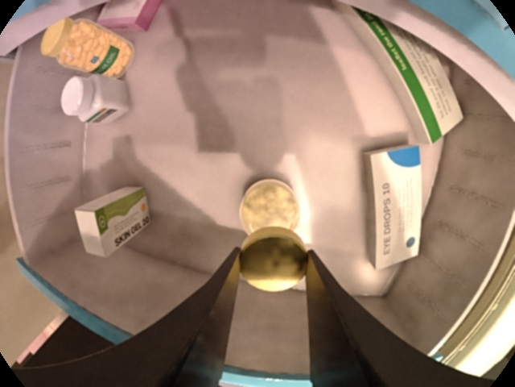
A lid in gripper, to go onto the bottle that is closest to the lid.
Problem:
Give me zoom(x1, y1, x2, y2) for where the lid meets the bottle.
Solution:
zoom(200, 170, 320, 290)
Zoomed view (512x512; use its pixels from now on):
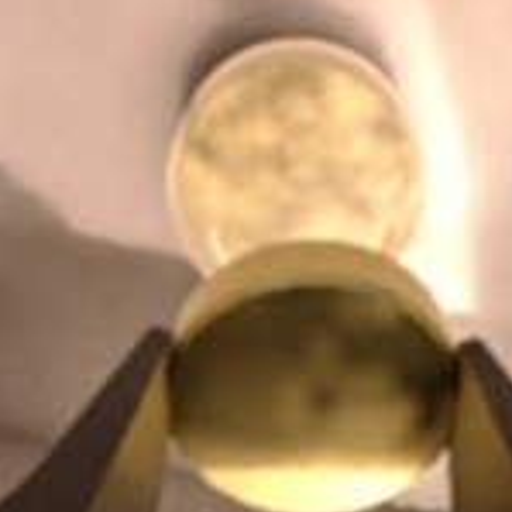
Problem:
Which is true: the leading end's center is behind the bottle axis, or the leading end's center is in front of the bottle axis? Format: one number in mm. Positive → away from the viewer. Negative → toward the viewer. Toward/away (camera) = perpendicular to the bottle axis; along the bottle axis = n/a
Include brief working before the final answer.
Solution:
Leading end at (312,365), bottle at (297,244)
Gap along the axis ≈ 28.2 mm
Pushed straight on, it lands at (310,271)
Its miss has a component of 27.6 px away from the viewer
Scale that way ≈ 5.71 px/mm
Offset = 27.6 / 5.71 = 4.8 mm
Answer: 4.8
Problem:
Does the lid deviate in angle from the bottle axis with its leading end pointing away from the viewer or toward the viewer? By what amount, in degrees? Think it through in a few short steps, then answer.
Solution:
If it were straight, the lid would be seen about 32° from end-on
It's seen about 33° from end-on
Its rear end leans 33 - 32 = 1° away from the viewer, so its leading end points toward the viewer
Answer: 1° toward
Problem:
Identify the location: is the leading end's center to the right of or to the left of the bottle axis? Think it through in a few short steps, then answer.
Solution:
Leading end at (312,365), bottle at (297,244)
Gap along the axis ≈ 28.2 mm
Pushed straight on, it lands at (310,271)
Its miss has a component of 13.2 px to the right
Scale that way ≈ 6.33 px/mm
Offset = 13.2 / 6.33 = 2.1 mm
Answer: Right
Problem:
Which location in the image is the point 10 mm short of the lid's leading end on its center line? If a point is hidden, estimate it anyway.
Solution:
(312,410)
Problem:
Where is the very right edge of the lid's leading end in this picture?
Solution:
(453,362)
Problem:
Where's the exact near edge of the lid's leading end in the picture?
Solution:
(312,238)
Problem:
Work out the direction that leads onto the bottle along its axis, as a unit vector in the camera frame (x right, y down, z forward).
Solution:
[0.06, -0.26, 0.96]
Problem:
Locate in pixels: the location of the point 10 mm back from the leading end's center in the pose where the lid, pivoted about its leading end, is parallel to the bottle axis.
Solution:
(313,408)
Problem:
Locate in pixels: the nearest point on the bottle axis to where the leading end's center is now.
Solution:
(296,333)
